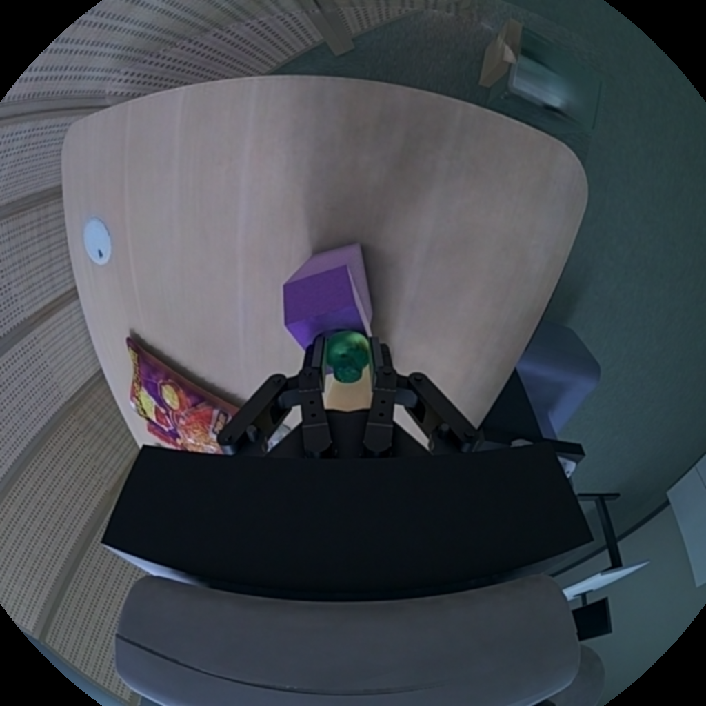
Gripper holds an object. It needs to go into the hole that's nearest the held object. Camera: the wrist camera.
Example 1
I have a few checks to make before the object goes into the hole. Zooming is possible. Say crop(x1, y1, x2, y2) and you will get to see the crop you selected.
crop(260, 290, 390, 420)
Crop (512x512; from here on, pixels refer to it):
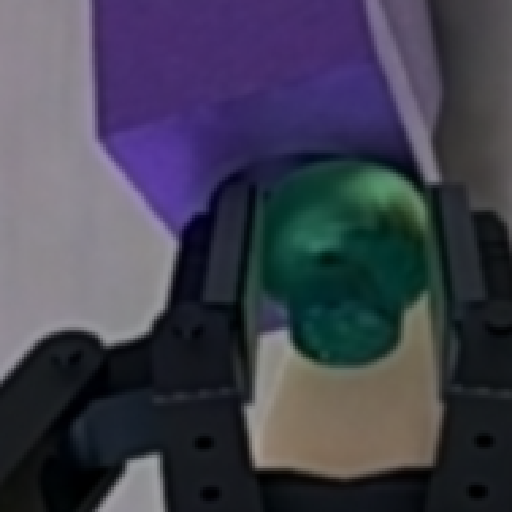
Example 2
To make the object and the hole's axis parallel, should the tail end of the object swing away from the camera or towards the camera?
away
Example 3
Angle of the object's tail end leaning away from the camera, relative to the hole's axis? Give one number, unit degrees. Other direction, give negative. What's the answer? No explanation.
-11
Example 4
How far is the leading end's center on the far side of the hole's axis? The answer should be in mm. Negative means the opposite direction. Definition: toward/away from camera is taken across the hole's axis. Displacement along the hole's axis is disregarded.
1
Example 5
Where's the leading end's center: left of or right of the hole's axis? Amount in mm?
right, 9 mm
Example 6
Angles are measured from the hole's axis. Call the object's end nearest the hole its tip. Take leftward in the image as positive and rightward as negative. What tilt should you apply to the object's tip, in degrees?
7°
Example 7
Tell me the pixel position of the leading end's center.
(343, 216)
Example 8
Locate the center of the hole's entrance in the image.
(293, 203)
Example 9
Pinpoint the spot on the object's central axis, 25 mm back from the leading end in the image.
(345, 321)
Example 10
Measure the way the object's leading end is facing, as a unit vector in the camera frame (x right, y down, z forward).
[-0.03, -0.76, 0.65]
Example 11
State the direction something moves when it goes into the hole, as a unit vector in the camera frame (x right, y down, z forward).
[-0.17, -0.85, 0.50]
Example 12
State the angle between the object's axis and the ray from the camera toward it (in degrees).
48°
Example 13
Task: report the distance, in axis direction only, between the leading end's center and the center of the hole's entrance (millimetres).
4 mm
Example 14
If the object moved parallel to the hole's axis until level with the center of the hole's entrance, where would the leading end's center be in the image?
(340, 197)
